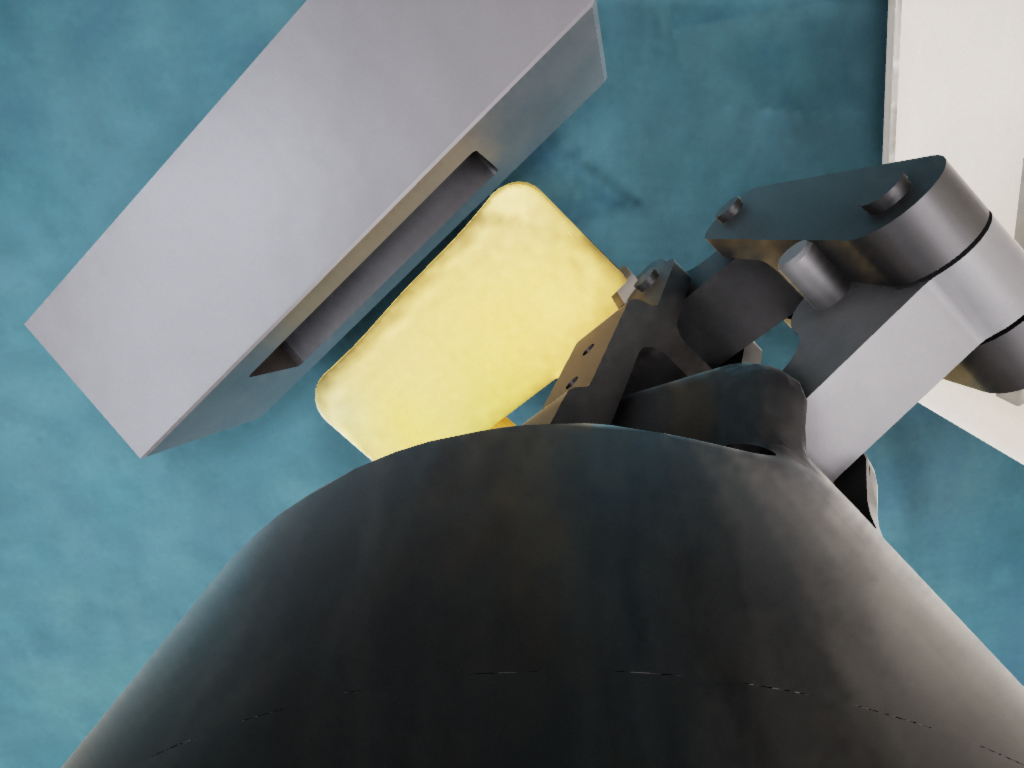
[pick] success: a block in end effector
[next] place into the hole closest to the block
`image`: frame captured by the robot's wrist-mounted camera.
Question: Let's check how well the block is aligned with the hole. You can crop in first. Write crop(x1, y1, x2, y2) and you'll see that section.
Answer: crop(190, 20, 640, 470)
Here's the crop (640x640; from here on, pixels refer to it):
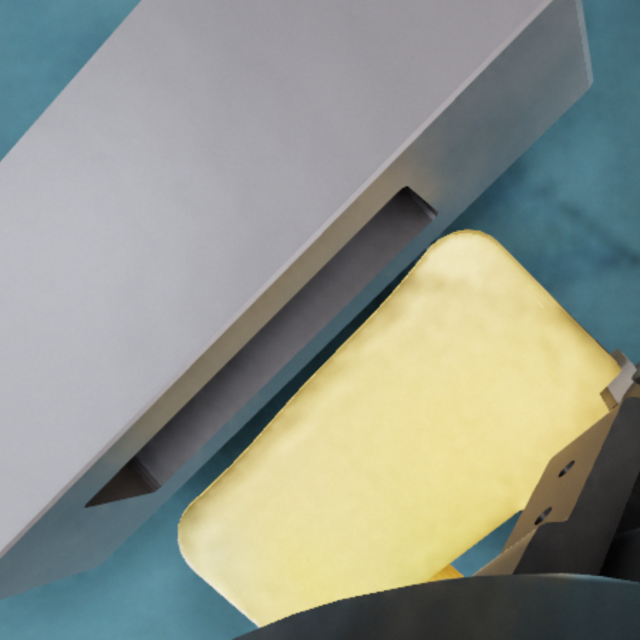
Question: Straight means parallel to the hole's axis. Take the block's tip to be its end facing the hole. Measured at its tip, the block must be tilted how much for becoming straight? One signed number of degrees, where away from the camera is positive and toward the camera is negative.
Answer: +10.8°
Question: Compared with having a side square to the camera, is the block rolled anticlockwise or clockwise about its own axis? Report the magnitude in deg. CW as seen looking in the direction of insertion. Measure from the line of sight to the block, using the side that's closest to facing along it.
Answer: Anticlockwise, 13.2 degrees
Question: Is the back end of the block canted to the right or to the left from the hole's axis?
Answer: Right
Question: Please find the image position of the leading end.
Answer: (313, 372)
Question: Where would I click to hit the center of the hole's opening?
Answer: (265, 357)
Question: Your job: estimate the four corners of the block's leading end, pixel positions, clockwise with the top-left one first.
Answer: (444, 226), (451, 224), (209, 488), (168, 527)
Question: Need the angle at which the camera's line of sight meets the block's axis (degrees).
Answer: 88.5 degrees
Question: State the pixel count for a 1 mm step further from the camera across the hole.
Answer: 1.6
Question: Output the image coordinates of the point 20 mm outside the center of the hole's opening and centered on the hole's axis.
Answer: (344, 447)
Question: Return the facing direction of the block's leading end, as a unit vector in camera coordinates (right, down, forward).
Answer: [-0.72, -0.67, -0.17]
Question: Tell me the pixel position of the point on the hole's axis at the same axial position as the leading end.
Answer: (294, 389)
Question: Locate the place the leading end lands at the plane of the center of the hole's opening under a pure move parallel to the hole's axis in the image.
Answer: (284, 339)
